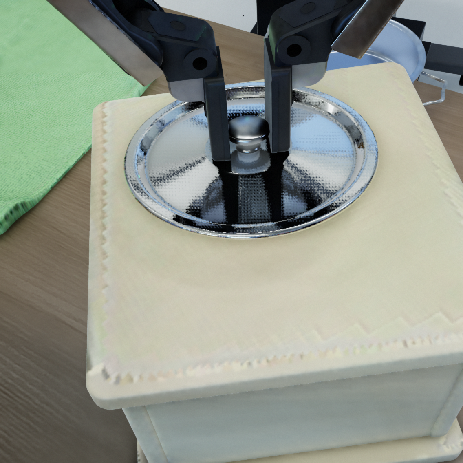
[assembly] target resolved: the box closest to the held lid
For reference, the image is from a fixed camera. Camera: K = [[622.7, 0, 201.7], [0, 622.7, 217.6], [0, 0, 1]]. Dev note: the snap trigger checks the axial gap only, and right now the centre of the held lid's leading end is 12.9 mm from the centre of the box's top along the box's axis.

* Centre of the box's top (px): (272, 197)
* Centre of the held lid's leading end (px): (248, 155)
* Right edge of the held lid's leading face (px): (359, 149)
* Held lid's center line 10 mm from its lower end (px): (247, 134)
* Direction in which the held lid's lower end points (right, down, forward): [0.10, 0.73, 0.67]
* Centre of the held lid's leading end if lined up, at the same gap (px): (272, 175)
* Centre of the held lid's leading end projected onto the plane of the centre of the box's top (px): (249, 177)
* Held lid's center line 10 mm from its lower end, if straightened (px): (247, 136)
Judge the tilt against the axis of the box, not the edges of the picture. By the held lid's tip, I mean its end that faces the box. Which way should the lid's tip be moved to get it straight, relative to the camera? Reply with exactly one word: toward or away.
away
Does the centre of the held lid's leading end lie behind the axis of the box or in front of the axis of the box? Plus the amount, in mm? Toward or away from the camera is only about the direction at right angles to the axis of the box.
Behind, 11.7 mm
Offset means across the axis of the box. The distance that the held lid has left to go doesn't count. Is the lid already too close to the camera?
No
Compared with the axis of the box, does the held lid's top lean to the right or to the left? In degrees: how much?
0 deg
